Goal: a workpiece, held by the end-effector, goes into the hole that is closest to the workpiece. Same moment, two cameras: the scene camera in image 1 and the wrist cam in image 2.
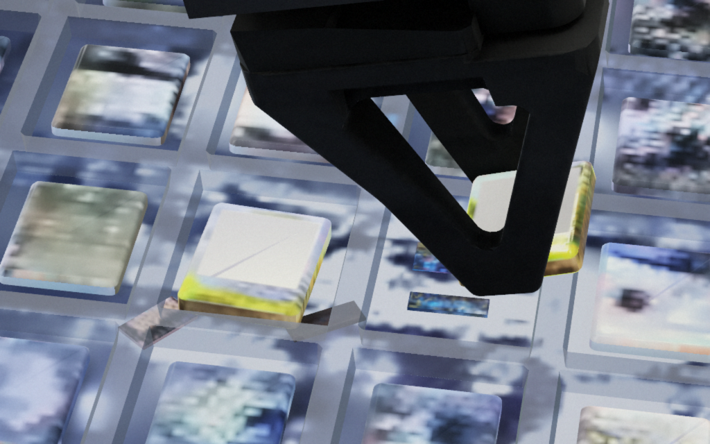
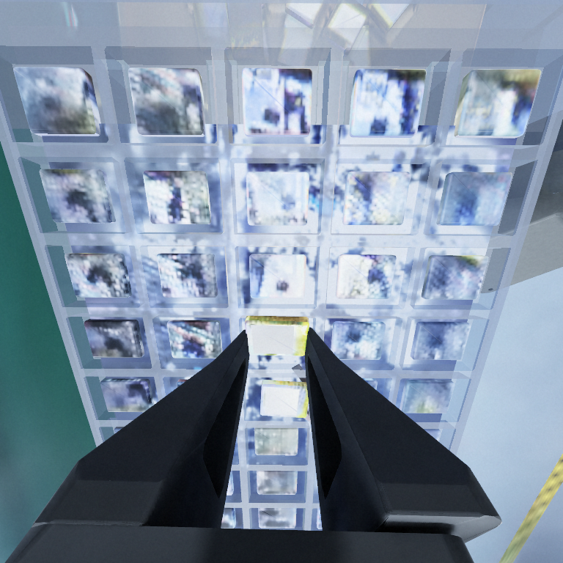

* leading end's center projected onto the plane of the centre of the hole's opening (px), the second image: [277, 323]
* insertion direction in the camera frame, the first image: [0.00, 0.77, 0.64]
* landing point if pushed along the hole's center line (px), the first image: [527, 273]
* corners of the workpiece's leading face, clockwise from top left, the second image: [245, 314], [308, 315], [304, 349], [249, 348]
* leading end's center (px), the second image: [277, 332]
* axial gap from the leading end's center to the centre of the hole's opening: 11.3 mm
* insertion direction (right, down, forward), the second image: [0.00, -0.26, 0.97]
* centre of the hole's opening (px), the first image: [458, 265]
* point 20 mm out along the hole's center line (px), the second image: [276, 366]

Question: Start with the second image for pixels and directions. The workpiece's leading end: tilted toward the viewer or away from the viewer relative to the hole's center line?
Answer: toward

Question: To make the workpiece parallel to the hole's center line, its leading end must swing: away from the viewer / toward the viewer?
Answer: away
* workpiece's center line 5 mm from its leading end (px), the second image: [276, 340]
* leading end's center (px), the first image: [529, 232]
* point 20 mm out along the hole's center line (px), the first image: [461, 192]
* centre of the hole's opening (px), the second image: [277, 344]
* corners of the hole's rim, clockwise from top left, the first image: [389, 188], [555, 205], [532, 348], [356, 329]

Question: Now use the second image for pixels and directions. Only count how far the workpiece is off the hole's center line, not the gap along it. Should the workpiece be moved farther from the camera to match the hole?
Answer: Yes

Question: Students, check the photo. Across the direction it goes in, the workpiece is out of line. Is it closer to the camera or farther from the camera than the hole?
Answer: Closer
